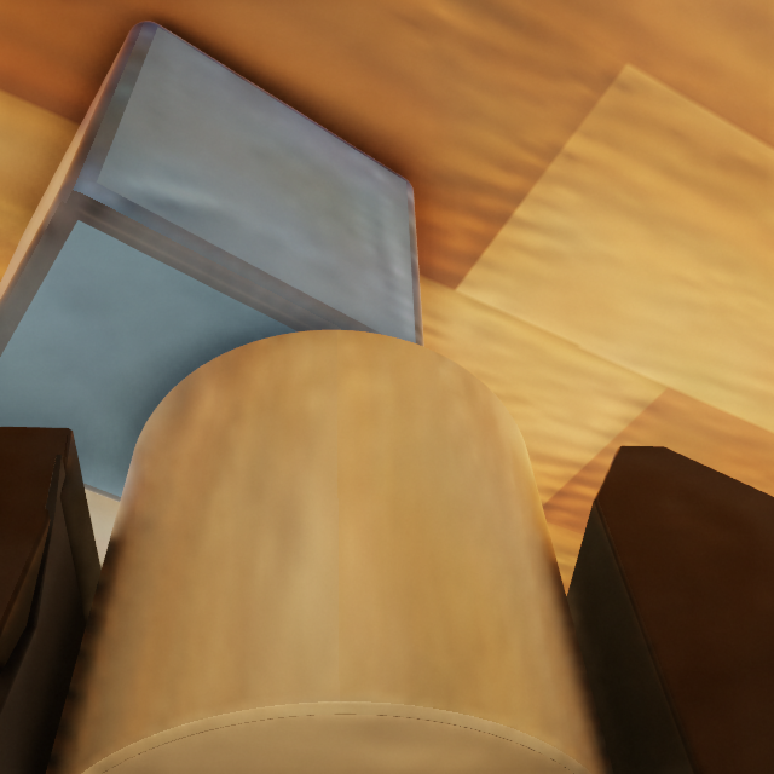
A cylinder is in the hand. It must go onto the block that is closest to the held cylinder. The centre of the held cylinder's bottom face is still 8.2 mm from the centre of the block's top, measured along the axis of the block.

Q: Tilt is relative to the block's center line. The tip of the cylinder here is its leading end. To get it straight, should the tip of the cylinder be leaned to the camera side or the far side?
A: Lean it 8° to the camera side.
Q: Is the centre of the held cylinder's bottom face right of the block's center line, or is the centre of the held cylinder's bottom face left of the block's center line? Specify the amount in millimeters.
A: right, 12.8 mm
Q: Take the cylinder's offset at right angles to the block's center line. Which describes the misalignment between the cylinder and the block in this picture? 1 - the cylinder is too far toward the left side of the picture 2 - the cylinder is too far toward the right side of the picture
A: 2
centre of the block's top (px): (174, 408)
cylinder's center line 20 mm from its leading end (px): (332, 731)
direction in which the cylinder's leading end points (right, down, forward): [-0.05, -0.59, 0.81]
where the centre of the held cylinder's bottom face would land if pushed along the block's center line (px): (335, 412)
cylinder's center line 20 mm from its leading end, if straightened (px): (323, 756)
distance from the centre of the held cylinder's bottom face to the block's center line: 12.9 mm
